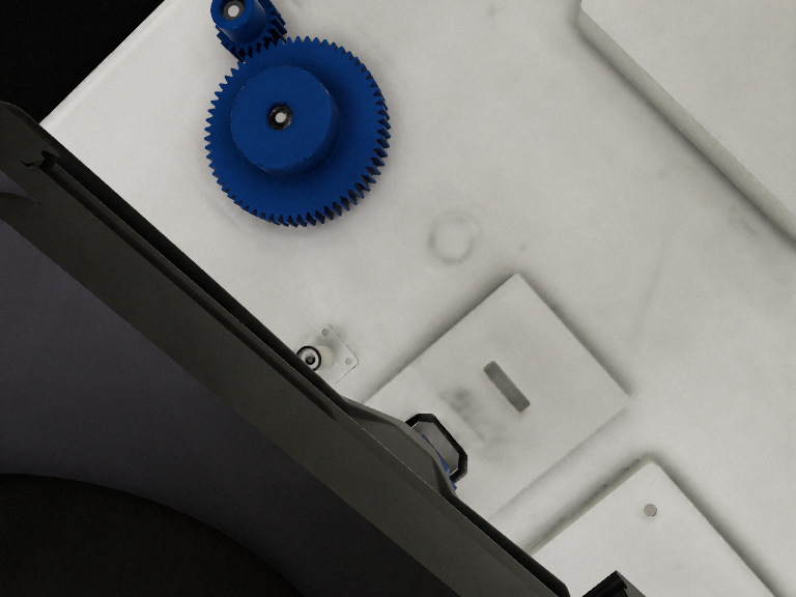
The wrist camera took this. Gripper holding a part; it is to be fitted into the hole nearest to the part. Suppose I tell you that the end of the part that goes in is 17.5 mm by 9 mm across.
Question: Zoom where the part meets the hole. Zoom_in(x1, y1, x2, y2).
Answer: zoom_in(350, 380, 490, 520)
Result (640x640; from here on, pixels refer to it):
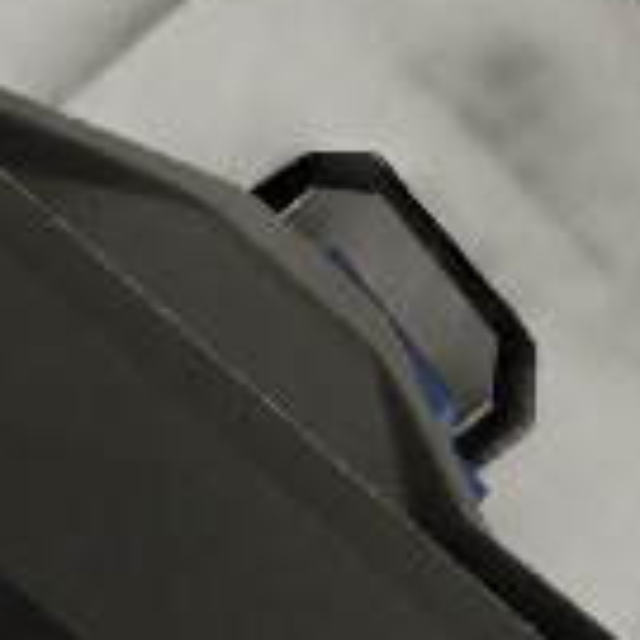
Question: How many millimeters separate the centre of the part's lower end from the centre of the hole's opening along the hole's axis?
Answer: Can't tell exactly when looking along the axis: roughly 6 to 27 mm. A look from the side would settle it.
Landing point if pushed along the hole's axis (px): (390, 315)
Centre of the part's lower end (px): (339, 366)
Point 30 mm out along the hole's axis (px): (302, 389)
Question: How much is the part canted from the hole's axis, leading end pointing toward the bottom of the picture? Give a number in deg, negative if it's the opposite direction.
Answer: -4
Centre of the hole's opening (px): (381, 312)
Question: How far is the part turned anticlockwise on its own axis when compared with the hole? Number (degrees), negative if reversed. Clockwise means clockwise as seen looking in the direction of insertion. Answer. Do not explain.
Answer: 0
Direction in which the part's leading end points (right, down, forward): [0.29, 0.02, 0.96]
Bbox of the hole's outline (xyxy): [237, 190, 496, 459]
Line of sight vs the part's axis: 19°
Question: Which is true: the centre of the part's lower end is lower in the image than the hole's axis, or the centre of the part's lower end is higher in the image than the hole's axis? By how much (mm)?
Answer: 0 mm
